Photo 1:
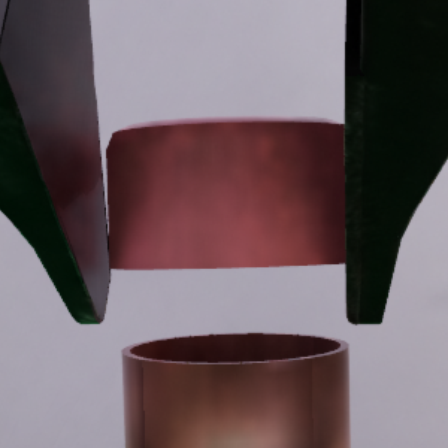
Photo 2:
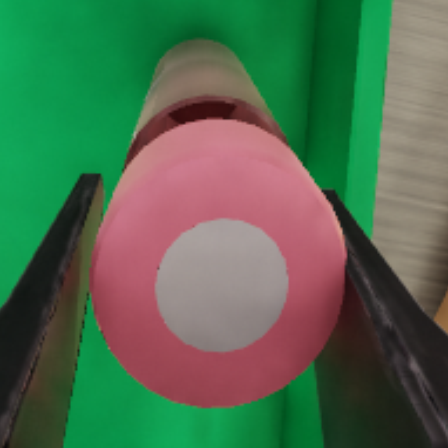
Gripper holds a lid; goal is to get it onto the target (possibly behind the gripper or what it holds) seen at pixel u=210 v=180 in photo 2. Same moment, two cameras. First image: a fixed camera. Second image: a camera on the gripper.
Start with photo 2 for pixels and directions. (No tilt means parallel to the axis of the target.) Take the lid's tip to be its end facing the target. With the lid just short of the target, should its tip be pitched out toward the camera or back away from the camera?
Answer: Out toward the camera

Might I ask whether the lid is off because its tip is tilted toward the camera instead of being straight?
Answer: No

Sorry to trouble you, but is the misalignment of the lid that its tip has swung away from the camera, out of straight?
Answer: Yes

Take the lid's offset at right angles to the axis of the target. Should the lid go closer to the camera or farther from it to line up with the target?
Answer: Closer
